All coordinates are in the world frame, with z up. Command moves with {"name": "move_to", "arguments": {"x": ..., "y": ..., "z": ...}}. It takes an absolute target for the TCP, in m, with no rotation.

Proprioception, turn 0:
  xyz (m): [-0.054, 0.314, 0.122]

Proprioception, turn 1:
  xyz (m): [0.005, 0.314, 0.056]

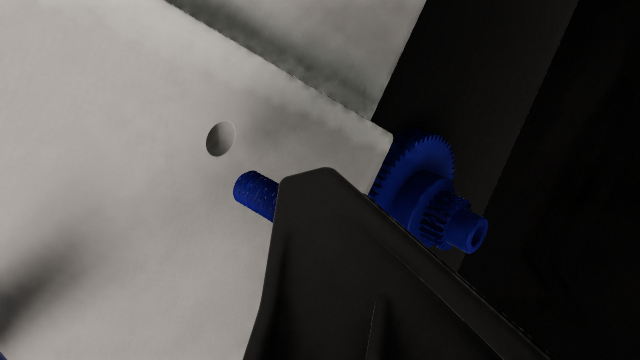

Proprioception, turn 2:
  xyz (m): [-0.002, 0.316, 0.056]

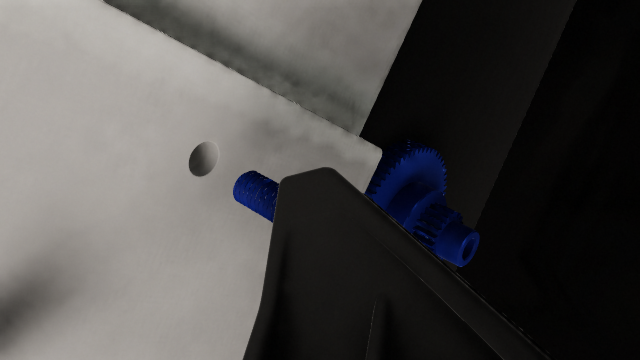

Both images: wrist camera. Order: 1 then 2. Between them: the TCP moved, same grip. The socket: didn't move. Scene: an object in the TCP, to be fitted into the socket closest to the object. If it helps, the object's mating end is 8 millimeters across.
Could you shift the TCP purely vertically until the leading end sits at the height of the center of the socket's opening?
{"name": "move_to", "arguments": {"x": -0.002, "y": 0.316, "z": 0.039}}

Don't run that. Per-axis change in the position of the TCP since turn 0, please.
[0.052, 0.002, -0.066]
